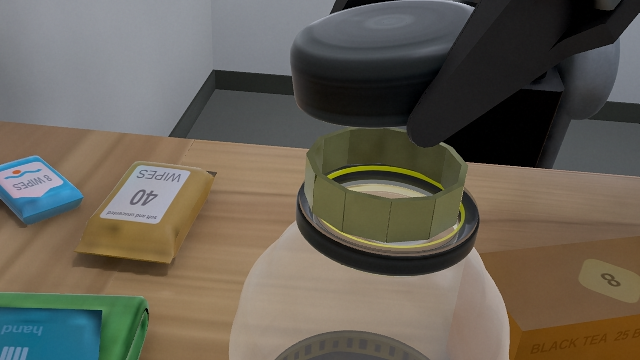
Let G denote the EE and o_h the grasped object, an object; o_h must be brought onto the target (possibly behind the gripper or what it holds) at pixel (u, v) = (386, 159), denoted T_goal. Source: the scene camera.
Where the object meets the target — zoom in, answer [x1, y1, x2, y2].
[270, 0, 570, 300]
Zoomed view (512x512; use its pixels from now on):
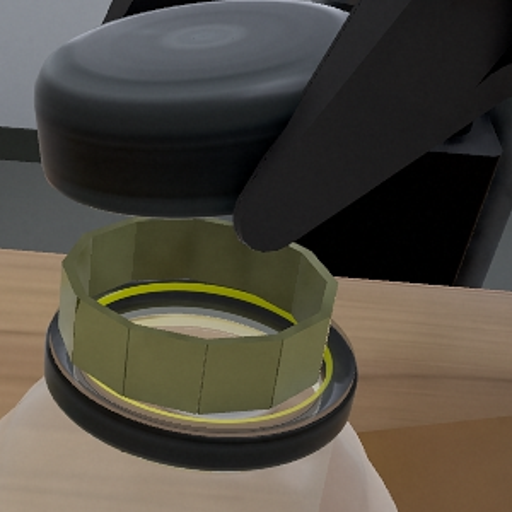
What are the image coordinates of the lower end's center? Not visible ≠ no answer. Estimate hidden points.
[212, 147]
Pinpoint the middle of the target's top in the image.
[199, 272]
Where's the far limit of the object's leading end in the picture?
[218, 91]
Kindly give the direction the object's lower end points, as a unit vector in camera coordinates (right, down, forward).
[0.13, 0.86, 0.48]
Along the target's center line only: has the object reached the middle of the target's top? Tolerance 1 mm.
No
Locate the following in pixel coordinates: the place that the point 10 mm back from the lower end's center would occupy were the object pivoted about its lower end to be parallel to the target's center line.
[222, 65]
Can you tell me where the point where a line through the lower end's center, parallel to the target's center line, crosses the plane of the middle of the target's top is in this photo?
[196, 272]
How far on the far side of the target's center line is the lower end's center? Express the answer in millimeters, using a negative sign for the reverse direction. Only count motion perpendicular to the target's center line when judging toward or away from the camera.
-0.1
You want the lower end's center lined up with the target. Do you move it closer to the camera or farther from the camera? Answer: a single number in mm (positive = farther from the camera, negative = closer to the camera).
0.1
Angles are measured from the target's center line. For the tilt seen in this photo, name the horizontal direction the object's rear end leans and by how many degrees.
Left, 11°
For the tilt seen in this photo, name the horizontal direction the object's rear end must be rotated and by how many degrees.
Right, 11°
